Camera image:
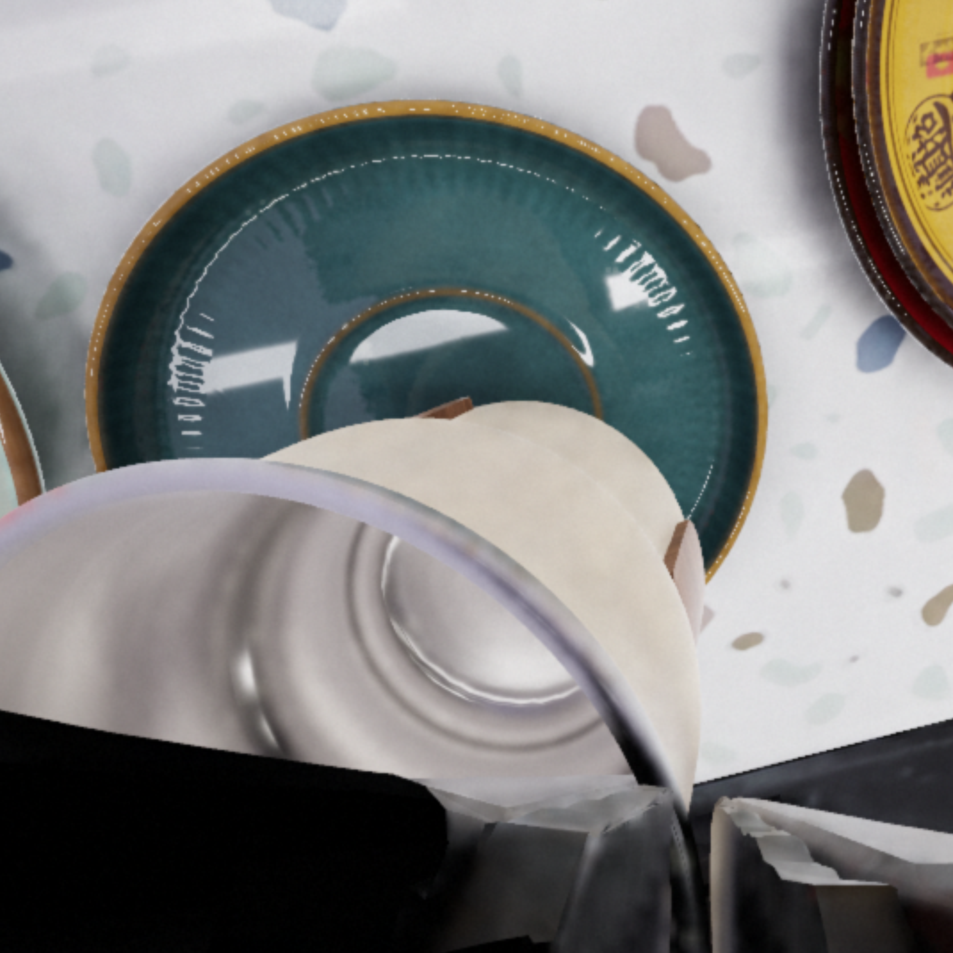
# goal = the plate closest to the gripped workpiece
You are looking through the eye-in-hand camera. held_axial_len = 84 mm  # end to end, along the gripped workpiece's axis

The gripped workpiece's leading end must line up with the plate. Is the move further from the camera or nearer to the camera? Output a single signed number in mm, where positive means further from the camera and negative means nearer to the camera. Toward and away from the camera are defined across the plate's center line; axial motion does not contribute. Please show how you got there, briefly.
Leading end at (530, 560), plate at (451, 453)
Gap along the axis ≈ 22.4 mm
Pushed straight in, it lands at (530, 503)
Its miss has a component of 43.8 px further from the camera
Scale that way ≈ 4.04 px/mm
Offset = 43.8 / 4.04 = 10.8 mm
Answer: -10.8

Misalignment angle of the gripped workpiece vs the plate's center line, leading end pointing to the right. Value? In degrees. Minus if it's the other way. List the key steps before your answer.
Leading end at (530, 560)
50 mm back along its center line: (420, 697)
If it were straight, that would be at (532, 776)
The difference has a component of 119.4 px to the left
At about 7.74 px/mm, that's 119.4 / 7.74 = 15.4 mm
Its tail end leans asin(15.4 / 50) = 18° that way, so its leading end points to the right
Answer: 18

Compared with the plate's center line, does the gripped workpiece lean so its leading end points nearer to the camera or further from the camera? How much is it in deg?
Further, 12°

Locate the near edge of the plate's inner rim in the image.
(475, 118)

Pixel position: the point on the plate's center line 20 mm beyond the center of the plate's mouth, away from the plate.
(441, 499)

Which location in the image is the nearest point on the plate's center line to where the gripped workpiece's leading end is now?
(439, 506)
